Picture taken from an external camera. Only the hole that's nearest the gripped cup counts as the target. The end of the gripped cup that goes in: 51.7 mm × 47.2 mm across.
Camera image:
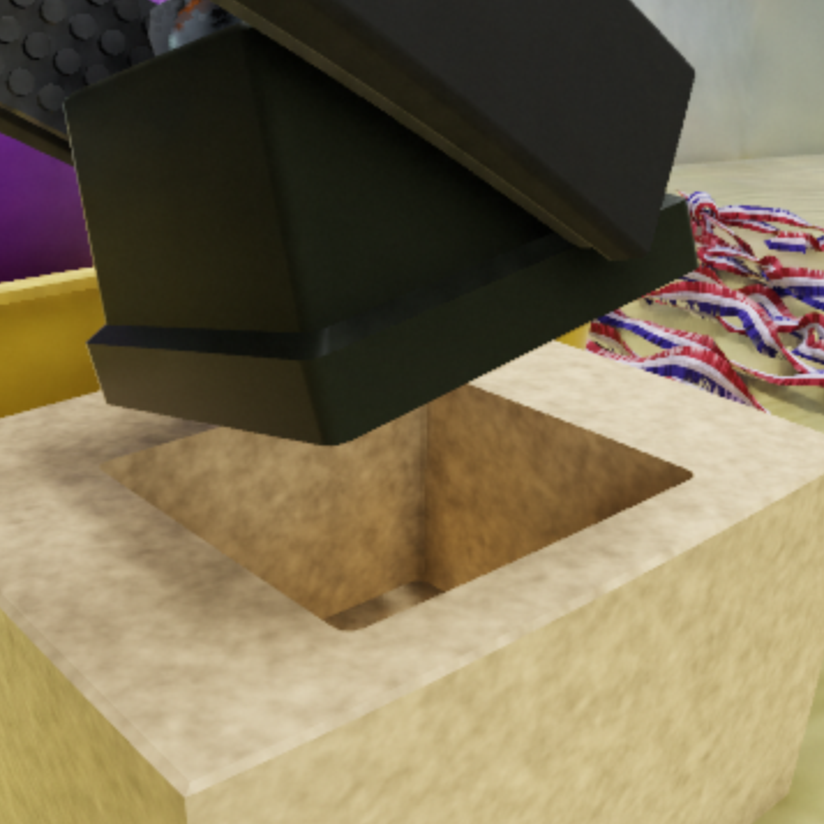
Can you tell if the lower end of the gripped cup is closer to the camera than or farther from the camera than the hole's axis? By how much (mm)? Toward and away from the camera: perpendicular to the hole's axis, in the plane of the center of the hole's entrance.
closer, 0.1 mm

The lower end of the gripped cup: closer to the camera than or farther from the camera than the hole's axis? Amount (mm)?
closer, 0.1 mm

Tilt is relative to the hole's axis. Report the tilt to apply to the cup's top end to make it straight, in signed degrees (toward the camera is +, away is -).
+4°

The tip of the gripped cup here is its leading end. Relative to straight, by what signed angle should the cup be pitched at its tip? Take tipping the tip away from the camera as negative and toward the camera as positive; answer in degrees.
-4°

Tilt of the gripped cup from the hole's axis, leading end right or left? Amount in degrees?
right, 14°

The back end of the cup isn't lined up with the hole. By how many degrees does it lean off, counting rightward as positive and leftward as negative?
-14°

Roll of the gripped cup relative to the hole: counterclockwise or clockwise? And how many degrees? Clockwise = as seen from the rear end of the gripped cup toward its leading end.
clockwise, 1°

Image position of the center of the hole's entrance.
(395, 469)

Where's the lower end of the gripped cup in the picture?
(394, 333)

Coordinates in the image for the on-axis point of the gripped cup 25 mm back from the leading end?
(332, 110)

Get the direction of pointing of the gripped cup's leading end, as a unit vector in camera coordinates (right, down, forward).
[0.29, 0.91, 0.31]

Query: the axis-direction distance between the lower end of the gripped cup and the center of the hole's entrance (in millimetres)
16.2 mm

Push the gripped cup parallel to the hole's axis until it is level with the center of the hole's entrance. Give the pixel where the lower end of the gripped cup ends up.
(394, 469)
